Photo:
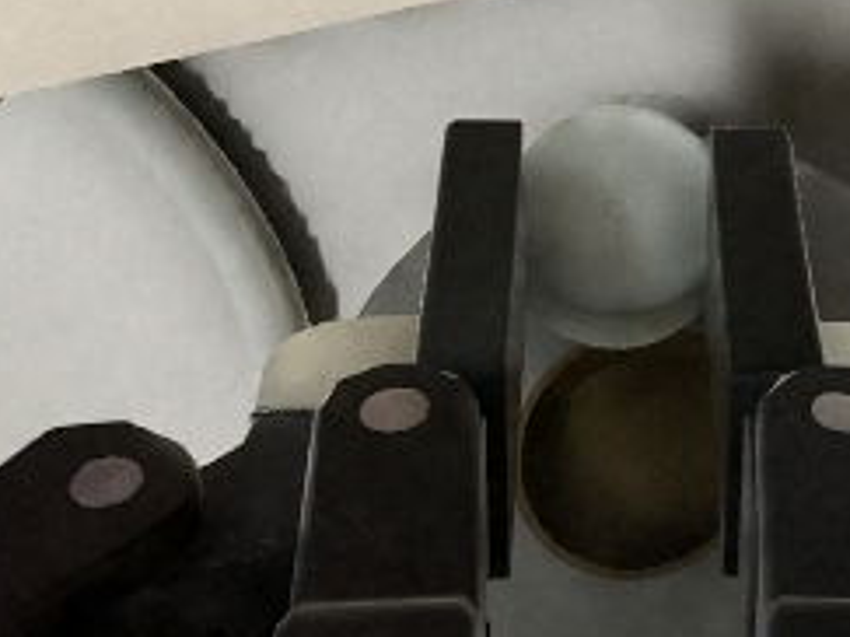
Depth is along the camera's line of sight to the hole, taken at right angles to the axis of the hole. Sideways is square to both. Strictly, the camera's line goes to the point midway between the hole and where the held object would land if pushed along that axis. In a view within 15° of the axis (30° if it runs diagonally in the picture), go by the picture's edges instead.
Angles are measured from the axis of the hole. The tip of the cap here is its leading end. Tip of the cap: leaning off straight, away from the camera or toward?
Away

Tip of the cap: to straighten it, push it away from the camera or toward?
Toward

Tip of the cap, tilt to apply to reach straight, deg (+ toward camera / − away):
11°

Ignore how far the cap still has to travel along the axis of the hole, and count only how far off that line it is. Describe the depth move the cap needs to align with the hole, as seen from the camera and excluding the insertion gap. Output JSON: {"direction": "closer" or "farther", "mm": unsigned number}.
{"direction": "closer", "mm": 14}

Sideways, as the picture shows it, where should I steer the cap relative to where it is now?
Further left

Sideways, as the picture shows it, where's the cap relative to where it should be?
Too far right

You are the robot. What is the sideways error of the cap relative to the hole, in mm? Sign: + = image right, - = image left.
+8 mm

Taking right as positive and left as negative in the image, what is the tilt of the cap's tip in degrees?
-9°
